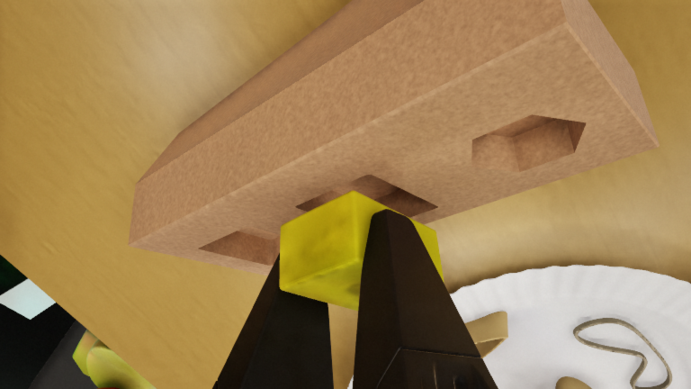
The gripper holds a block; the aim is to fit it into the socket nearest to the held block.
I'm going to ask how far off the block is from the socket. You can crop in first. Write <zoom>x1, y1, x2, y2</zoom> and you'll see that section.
<zoom>210, 40, 520, 350</zoom>
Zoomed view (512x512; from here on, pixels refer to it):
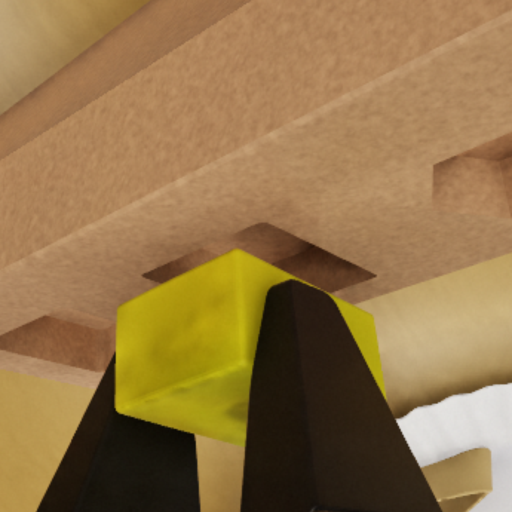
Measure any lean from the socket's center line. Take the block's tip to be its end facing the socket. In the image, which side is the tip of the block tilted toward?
Right
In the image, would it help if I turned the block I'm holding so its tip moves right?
No
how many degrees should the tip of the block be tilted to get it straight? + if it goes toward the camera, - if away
+4°
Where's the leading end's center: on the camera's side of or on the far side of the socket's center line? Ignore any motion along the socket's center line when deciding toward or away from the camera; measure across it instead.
Camera's side
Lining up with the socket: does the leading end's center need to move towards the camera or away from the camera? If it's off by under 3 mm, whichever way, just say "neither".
Away
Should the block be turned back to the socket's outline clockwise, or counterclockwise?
clockwise
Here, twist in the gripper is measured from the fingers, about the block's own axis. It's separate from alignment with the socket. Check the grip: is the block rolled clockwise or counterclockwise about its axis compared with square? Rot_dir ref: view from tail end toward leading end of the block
Counterclockwise
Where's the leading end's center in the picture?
[246, 308]
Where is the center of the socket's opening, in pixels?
[261, 275]
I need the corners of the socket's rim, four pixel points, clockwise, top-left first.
[136, 275], [263, 220], [380, 275], [259, 317]
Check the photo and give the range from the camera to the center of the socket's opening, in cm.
15.5 cm
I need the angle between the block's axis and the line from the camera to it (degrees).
65
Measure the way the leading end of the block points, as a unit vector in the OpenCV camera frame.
[0.01, -0.88, 0.48]
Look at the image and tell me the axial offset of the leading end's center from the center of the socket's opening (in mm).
11.8
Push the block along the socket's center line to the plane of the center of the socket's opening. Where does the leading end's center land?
[242, 240]
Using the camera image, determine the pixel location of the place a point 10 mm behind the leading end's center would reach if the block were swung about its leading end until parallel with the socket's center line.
[250, 369]
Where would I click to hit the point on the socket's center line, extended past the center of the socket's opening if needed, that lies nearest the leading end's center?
[265, 338]
